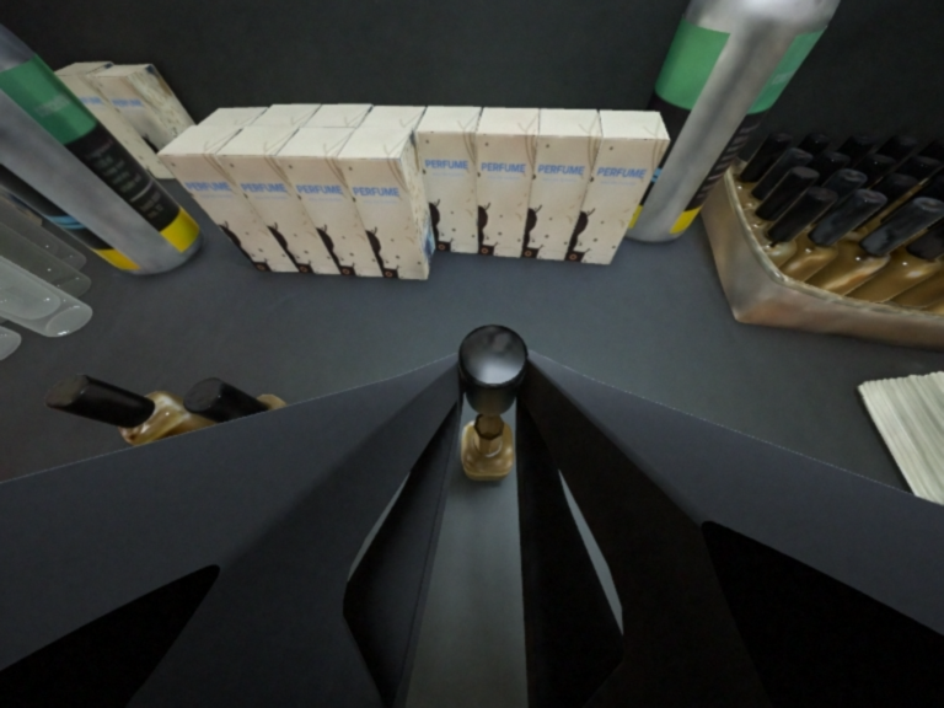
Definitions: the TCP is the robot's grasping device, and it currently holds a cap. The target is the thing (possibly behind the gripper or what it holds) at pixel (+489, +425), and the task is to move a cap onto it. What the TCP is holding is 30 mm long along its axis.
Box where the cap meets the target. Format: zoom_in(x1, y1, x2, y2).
zoom_in(410, 300, 580, 470)
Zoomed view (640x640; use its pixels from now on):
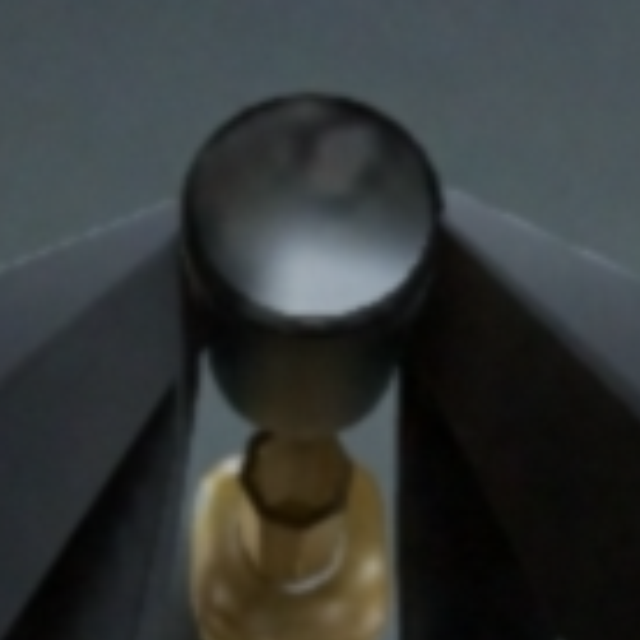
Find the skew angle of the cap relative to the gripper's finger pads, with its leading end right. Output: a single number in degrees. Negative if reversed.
0
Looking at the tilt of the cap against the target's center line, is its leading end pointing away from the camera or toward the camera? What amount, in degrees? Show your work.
If it were straight, the cap would be seen about 23° from end-on
It's seen about 16° from end-on
Its back end leans 23 - 16 = 7° toward the camera, so its leading end points away from the camera
So: Away, 7°
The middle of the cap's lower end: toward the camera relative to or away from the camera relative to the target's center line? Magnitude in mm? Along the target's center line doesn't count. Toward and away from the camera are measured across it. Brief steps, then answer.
Leading end at [301, 347], target at [296, 472]
Gap along the axis ≈ 23.9 mm
Pushed straight on, it lands at [295, 440]
Its miss has a component of 31.6 px away from the camera
Scale that way ≈ 9.58 px/mm
Offset = 31.6 / 9.58 = 3.3 mm
So: Away, 3.3 mm
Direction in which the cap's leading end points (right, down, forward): [0.04, 0.41, 0.91]
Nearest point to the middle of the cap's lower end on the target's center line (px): [302, 384]
